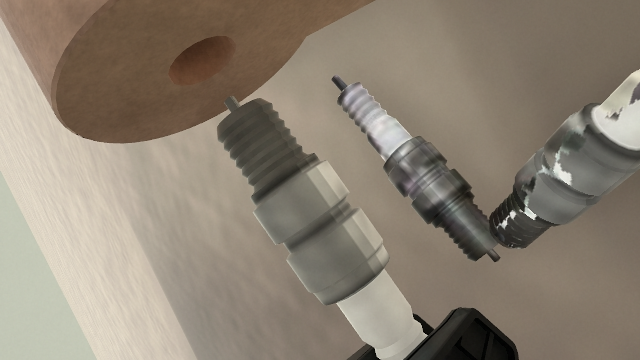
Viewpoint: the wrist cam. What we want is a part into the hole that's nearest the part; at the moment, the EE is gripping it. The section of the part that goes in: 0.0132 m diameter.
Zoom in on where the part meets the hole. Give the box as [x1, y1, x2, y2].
[60, 0, 380, 320]
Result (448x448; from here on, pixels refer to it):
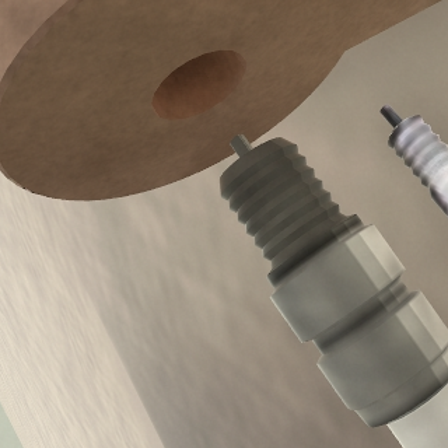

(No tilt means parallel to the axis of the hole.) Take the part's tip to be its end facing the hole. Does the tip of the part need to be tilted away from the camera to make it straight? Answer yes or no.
yes

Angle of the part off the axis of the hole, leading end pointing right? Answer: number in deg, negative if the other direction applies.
-3

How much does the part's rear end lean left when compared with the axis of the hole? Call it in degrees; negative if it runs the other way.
-3

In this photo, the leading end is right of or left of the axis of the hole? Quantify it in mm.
Right, 0.3 mm
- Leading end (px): [234, 136]
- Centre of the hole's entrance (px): [200, 86]
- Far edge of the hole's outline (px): [213, 106]
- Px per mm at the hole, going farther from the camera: 3.4
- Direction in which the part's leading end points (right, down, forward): [-0.58, -0.82, 0.00]
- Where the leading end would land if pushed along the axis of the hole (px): [202, 85]
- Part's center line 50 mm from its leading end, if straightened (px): [426, 437]
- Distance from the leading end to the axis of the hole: 0.3 mm
